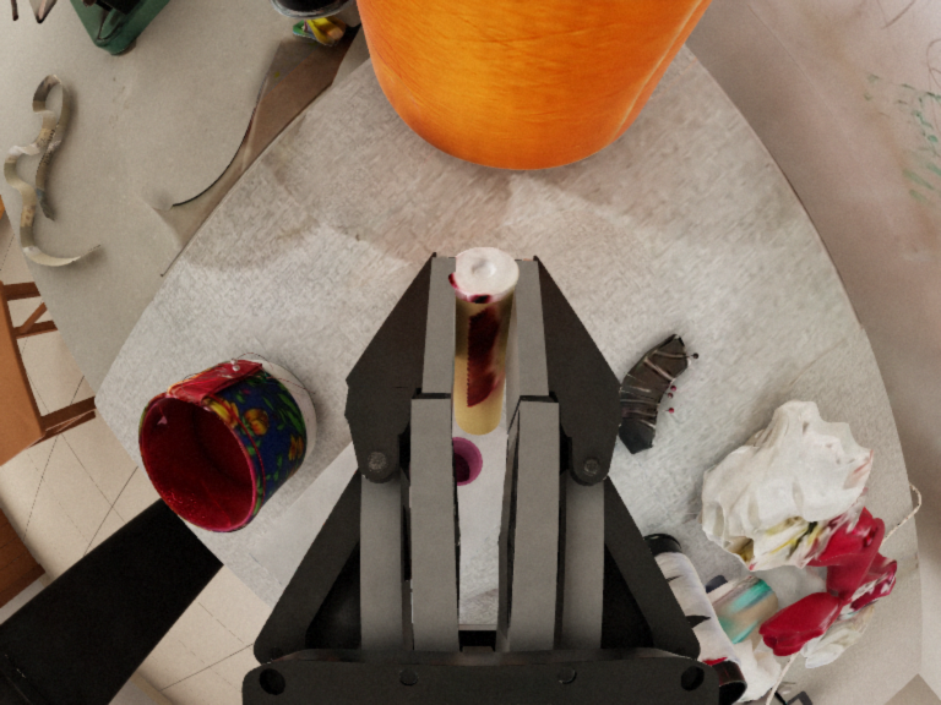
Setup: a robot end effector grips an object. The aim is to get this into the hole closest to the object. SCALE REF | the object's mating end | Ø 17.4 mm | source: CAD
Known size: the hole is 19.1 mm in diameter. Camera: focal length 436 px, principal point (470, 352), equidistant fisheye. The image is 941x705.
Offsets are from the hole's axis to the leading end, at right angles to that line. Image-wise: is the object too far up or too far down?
Too far up

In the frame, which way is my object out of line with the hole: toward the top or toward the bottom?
top

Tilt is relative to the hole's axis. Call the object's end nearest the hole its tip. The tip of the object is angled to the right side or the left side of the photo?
It is angled to the right side.

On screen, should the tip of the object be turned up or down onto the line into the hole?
up

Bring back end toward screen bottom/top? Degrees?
Toward screen bottom, 8°

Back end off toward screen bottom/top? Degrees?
Toward screen top, 8°
